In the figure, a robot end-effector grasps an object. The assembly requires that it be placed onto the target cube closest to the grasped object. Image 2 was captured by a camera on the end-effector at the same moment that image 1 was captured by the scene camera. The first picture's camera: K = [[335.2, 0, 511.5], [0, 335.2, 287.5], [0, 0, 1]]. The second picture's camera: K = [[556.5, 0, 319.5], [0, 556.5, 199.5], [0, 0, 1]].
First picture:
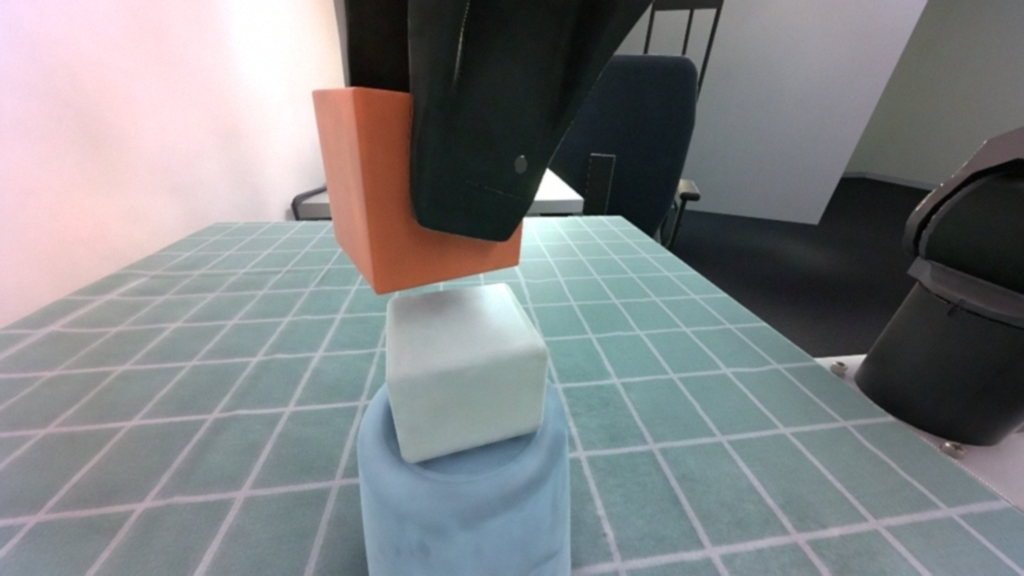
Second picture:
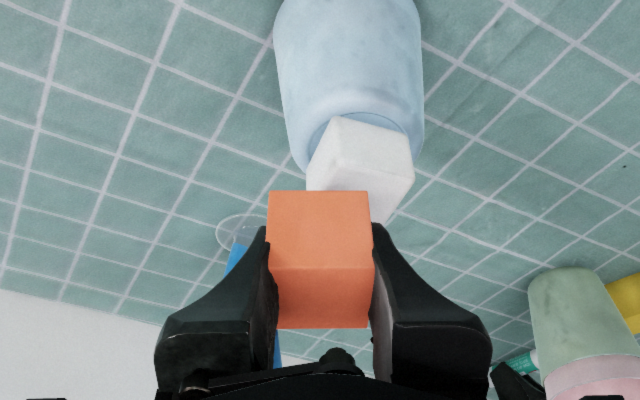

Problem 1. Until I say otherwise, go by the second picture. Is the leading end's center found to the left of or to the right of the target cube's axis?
Left

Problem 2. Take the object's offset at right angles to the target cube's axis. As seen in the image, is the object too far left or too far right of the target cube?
Too far left

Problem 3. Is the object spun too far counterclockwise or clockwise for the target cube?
Counterclockwise

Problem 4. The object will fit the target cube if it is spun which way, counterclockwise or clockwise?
clockwise

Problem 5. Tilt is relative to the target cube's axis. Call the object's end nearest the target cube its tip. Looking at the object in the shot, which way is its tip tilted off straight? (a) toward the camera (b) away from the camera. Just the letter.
b

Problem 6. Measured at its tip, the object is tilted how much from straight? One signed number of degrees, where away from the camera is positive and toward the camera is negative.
+4°

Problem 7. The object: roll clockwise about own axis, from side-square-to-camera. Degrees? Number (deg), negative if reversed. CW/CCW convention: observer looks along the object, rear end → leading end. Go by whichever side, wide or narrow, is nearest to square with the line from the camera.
1
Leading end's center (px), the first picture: [425, 254]
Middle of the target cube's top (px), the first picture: [460, 318]
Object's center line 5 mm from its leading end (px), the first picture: [424, 235]
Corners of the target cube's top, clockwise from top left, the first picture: [387, 294], [507, 279], [551, 348], [386, 380]
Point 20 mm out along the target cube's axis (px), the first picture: [455, 240]
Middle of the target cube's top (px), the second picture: [359, 200]
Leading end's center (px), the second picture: [317, 223]
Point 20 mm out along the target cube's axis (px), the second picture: [363, 241]
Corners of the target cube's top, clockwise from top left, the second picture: [336, 162], [417, 181], [380, 232], [306, 217]
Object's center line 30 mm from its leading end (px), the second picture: [318, 288]
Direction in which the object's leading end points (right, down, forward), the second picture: [-0.01, -0.71, 0.71]
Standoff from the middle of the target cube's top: 10.8 mm
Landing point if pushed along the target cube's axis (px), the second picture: [317, 201]
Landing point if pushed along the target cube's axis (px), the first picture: [429, 290]

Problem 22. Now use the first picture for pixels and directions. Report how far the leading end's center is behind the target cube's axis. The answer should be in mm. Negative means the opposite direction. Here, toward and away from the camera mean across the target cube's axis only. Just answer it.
15.0
